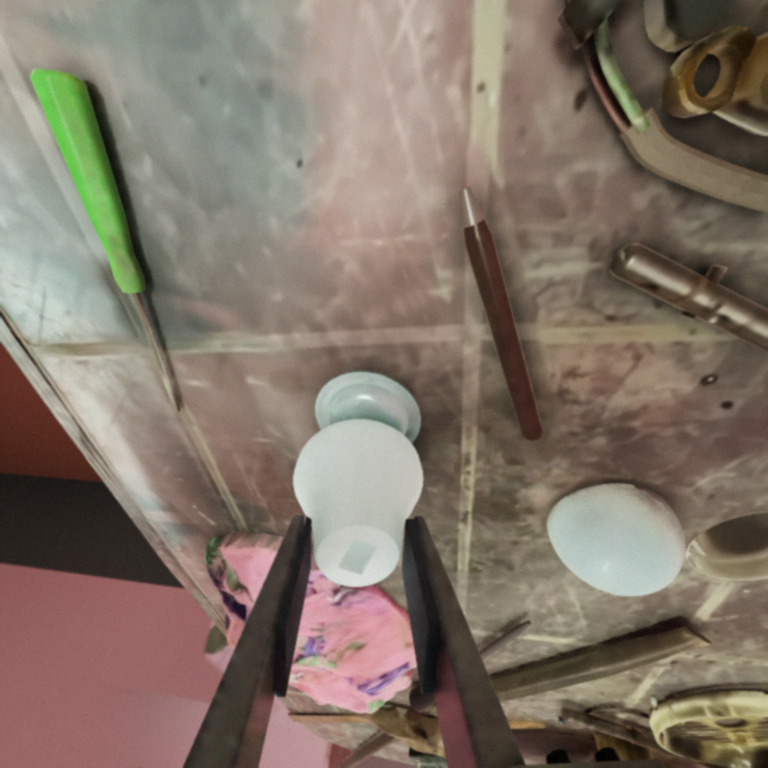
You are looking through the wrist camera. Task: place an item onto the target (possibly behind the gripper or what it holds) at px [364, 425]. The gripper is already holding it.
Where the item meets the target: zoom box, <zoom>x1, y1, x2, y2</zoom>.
<zoom>210, 320, 510, 620</zoom>
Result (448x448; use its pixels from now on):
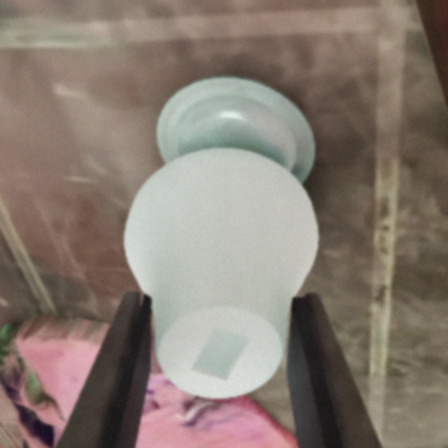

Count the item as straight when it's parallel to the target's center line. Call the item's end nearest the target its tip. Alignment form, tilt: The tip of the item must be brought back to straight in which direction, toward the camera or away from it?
The tip must be brought back 13° toward the camera.

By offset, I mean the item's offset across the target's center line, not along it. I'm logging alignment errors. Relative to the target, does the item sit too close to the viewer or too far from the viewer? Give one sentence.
It sits too far from the viewer.

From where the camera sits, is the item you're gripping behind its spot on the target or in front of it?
Behind

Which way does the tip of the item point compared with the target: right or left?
Left

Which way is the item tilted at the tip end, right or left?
Left
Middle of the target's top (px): (231, 158)
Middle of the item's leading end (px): (222, 227)
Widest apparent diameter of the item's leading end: 183 px
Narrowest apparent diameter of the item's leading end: 152 px
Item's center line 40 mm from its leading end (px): (221, 329)
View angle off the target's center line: 41°
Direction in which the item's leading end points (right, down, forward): [-0.06, -0.36, 0.93]
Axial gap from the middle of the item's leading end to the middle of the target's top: 9 mm
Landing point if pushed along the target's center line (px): (228, 207)
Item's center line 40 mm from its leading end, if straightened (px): (189, 349)
